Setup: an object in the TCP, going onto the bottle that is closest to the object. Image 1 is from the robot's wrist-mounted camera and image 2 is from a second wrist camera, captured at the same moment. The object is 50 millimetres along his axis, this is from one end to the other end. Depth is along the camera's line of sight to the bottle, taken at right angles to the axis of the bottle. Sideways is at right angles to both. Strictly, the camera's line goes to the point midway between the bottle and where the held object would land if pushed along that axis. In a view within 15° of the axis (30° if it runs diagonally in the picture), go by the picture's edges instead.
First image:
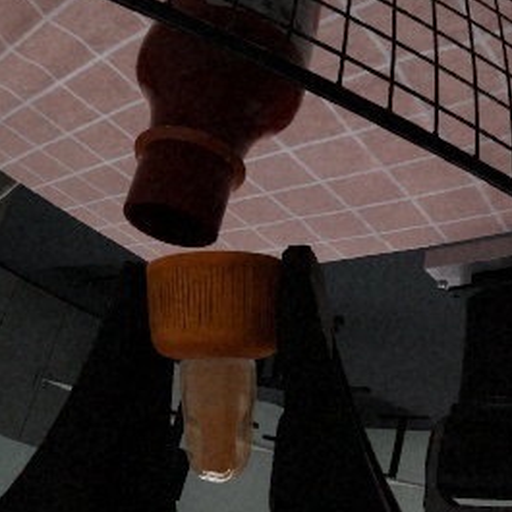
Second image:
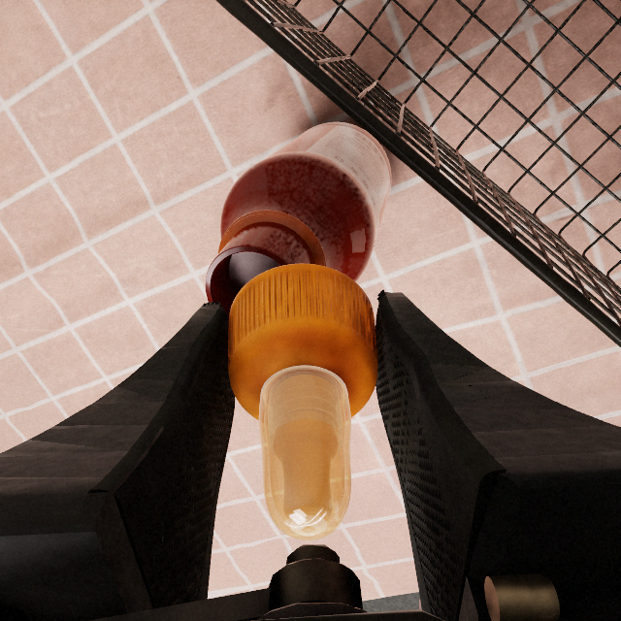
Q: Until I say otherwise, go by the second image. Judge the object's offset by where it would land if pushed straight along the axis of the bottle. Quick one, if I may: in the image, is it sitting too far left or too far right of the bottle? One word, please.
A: right
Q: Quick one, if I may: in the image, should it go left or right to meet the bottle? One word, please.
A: left
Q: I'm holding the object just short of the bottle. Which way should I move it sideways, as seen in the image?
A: Left.
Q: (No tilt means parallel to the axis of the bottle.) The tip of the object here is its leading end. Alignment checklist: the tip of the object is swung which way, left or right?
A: left
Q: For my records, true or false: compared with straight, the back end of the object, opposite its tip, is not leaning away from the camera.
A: False
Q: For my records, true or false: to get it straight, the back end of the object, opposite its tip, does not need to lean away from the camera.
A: True
